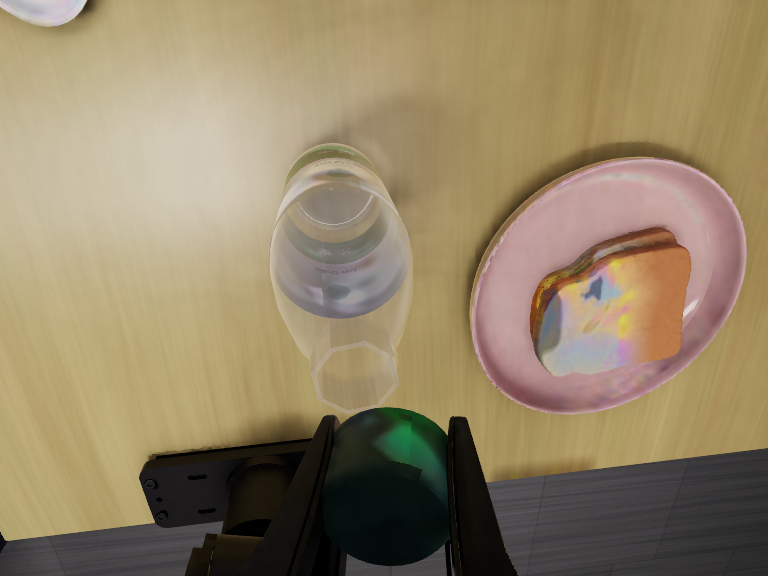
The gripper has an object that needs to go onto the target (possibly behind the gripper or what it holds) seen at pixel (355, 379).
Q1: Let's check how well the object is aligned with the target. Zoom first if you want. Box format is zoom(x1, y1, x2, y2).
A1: zoom(280, 230, 600, 550)
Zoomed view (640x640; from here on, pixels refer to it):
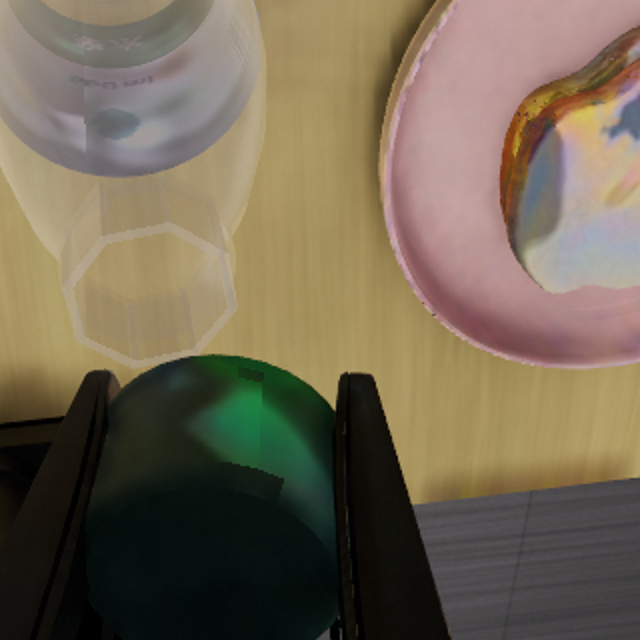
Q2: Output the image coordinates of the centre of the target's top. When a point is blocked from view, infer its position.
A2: (150, 298)
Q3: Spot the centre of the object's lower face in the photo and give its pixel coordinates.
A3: (221, 459)
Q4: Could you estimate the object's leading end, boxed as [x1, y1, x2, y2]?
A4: [94, 354, 350, 554]
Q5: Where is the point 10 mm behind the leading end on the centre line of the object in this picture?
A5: (216, 522)
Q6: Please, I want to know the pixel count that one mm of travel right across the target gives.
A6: 7.2
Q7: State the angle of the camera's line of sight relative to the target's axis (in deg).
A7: 36
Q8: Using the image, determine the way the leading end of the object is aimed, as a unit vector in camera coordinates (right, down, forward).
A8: [0.07, -0.39, 0.92]
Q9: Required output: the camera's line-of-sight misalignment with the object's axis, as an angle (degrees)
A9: 43
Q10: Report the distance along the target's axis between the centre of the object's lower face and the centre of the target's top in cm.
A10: 2.2 cm
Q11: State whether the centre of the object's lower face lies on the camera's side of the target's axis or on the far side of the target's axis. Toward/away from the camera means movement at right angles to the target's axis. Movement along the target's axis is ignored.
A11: Far side
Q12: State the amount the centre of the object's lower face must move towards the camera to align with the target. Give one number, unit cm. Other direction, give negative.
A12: 1.0
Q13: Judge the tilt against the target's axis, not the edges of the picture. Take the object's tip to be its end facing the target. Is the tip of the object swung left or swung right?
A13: It's swung right.
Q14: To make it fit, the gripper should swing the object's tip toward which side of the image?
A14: Left
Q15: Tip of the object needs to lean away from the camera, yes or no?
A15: No
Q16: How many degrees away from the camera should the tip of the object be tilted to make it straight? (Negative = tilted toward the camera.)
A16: -4°
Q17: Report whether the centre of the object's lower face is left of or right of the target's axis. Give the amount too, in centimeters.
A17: 0.6 cm right
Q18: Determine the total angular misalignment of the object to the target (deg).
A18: 12
